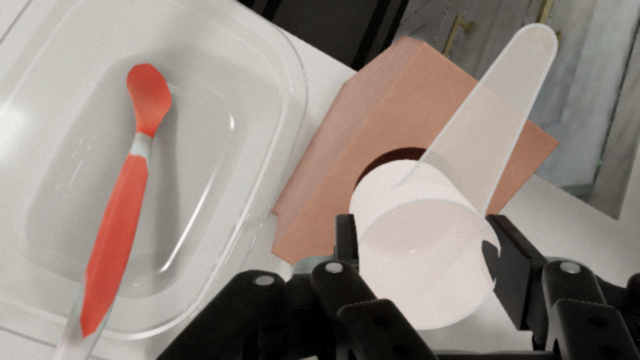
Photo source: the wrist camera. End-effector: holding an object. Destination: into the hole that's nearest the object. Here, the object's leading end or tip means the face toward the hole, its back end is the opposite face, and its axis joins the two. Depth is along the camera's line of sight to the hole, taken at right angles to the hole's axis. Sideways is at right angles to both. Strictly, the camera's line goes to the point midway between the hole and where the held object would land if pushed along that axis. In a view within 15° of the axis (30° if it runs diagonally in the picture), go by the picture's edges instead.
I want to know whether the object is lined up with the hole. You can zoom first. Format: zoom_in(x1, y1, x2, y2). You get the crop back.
zoom_in(260, 80, 520, 340)
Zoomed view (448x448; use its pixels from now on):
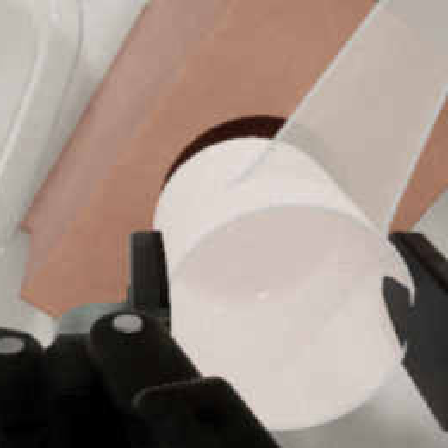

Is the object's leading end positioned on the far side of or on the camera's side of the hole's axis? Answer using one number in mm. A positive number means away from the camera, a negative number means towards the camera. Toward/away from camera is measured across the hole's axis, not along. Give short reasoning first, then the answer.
Leading end at (244, 221), hole at (255, 208)
Gap along the axis ≈ 3.0 mm
Pushed straight in, it lands at (242, 216)
Its miss has a component of 2.3 px away from the camera
Scale that way ≈ 3.75 px/mm
Offset = 2.3 / 3.75 = 0.6 mm
Answer: 0.6

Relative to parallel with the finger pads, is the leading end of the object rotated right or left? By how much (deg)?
Left, 1°

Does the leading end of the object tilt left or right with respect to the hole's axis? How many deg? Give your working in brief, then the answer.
Leading end at (244, 221)
30 mm back along its center line: (268, 278)
If it were straight, that would be at (268, 278)
The difference has a component of 0.6 px left
At about 4.89 px/mm, that's 0.6 / 4.89 = 0.1 mm
Its back end leans asin(0.1 / 30) = 0° that way
Answer: 0°

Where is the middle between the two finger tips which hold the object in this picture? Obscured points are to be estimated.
(269, 269)

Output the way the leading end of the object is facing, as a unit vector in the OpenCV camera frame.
[0.00, -0.34, 0.94]

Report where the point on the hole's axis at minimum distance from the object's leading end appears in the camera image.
(257, 213)
